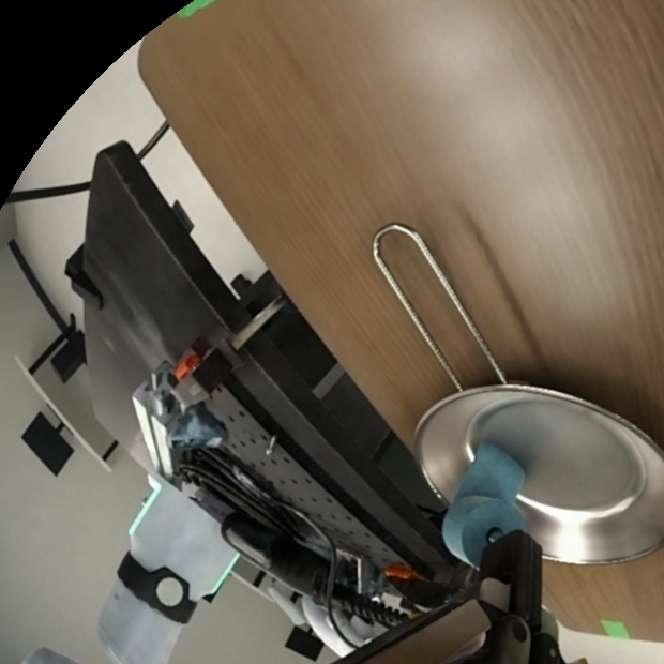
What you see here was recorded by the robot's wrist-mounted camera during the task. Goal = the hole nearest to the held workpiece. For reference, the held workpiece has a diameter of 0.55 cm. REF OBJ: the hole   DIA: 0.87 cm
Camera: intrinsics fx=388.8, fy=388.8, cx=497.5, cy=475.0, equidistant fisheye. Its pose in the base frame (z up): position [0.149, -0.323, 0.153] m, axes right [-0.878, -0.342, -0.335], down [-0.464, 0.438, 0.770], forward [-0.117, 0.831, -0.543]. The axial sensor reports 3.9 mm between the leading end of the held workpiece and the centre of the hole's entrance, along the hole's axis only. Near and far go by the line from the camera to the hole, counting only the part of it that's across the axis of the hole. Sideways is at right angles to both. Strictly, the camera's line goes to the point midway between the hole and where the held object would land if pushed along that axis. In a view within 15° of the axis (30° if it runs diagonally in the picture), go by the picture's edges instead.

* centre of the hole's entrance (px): (495, 536)
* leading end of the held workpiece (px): (494, 538)
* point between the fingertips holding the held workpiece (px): (508, 546)
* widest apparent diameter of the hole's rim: 20 px
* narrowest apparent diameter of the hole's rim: 18 px
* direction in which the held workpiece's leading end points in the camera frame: [-0.42, -0.12, 0.90]
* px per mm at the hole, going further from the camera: 2.0
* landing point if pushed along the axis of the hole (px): (491, 536)
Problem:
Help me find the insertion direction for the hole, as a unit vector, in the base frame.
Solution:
[0.30, 0.88, -0.36]
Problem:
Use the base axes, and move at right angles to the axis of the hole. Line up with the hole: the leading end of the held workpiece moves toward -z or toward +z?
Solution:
-z
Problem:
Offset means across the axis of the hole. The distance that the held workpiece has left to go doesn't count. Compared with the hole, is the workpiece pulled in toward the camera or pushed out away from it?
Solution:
Pulled in
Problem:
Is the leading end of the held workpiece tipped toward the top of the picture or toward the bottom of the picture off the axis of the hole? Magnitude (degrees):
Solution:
Unclear from this view: probably between 24° up and 18° down. I'd look again from closer, or from another side.
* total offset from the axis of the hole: 2 mm
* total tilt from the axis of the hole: 5°
